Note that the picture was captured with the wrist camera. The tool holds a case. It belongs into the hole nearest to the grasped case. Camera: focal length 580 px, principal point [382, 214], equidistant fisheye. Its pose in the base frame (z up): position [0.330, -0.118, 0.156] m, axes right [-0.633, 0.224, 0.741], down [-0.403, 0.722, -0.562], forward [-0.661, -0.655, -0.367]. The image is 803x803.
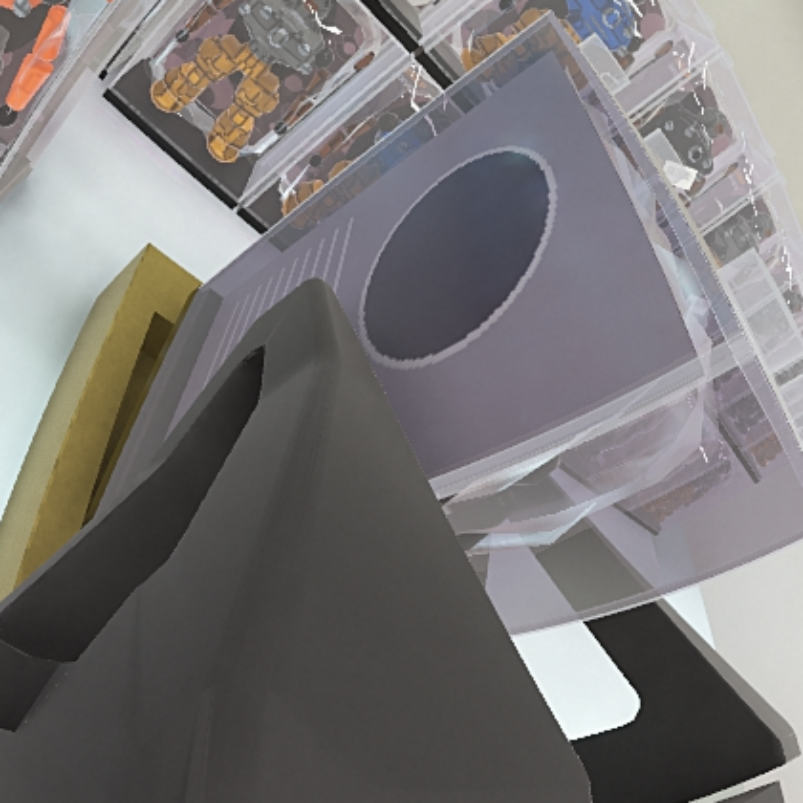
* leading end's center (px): [209, 467]
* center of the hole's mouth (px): [190, 477]
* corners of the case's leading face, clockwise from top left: [189, 294], [310, 386], [248, 663], [59, 581]
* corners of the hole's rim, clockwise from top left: [154, 310], [277, 391], [247, 663], [61, 600]
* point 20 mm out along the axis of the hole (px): [237, 453]
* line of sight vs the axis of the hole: 38°
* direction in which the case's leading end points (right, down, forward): [-0.73, 0.53, 0.44]
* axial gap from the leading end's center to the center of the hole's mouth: 9.5 mm
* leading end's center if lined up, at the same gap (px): [211, 467]
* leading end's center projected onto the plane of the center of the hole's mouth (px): [188, 478]
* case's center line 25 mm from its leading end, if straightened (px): [276, 432]

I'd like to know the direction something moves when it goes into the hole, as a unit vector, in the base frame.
[0.00, 0.00, -1.00]

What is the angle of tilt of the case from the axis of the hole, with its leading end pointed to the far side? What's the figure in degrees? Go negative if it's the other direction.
4

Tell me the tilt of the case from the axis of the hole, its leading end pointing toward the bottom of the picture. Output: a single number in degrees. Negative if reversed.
-2

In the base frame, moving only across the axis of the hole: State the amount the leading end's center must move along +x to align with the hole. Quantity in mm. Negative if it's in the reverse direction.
-0.5

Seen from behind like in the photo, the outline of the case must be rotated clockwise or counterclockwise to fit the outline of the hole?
counterclockwise
